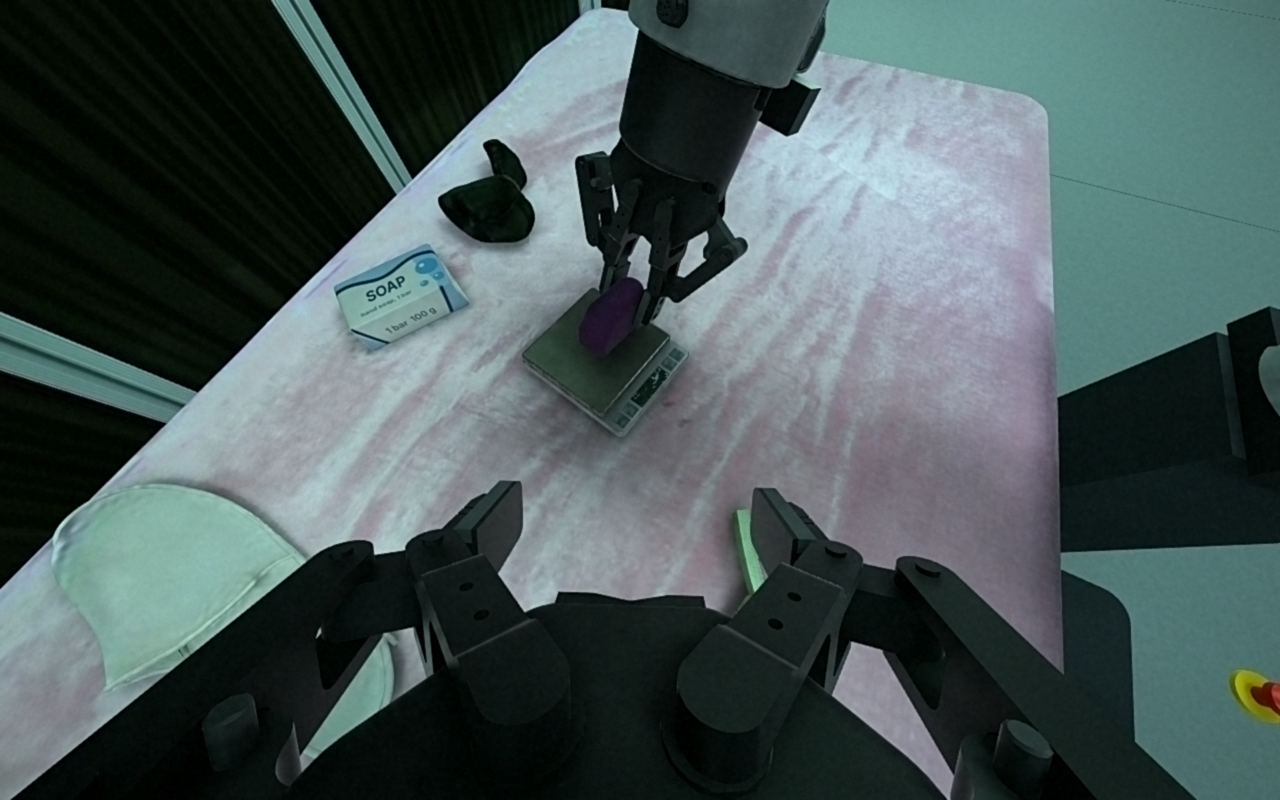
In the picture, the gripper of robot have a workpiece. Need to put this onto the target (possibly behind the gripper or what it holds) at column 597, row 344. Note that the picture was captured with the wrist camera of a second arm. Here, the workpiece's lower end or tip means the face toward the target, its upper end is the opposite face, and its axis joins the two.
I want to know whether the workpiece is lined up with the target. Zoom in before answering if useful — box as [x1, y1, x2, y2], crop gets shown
[450, 140, 780, 470]
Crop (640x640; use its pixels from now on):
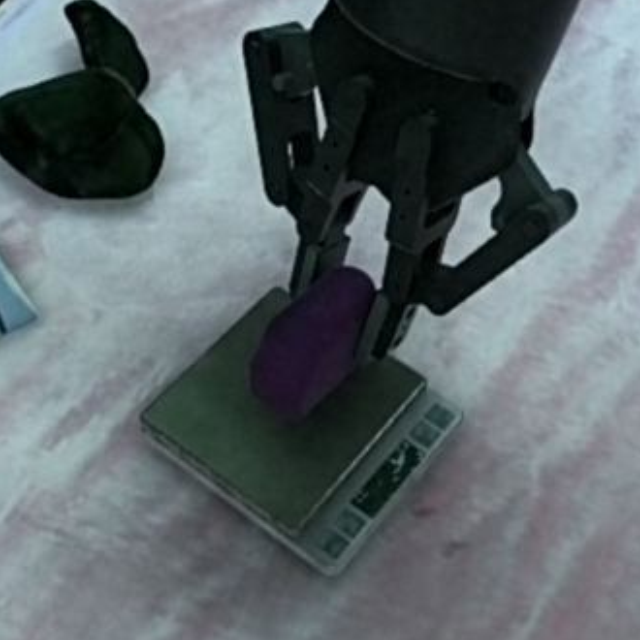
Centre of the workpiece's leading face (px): x=316, y=363
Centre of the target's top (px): x=285, y=397
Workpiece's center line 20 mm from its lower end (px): x=320, y=335
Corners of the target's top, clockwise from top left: x=134, y=416, x=276, y=280, x=432, y=378, x=295, y=535
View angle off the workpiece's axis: 37.1°
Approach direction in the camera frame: [0.00, 0.41, 0.91]
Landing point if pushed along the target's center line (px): x=318, y=382
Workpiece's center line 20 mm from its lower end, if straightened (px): x=313, y=335
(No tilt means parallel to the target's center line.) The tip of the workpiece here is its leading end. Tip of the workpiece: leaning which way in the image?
Left
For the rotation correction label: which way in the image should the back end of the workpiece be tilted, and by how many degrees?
Left, 8.2°
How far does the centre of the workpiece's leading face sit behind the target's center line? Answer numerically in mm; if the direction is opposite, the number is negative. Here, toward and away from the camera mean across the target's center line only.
5.6
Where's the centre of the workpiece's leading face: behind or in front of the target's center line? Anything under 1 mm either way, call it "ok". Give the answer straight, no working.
Behind
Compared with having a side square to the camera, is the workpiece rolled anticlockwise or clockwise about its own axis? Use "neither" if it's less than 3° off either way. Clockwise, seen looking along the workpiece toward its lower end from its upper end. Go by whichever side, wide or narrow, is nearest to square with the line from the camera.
Clockwise
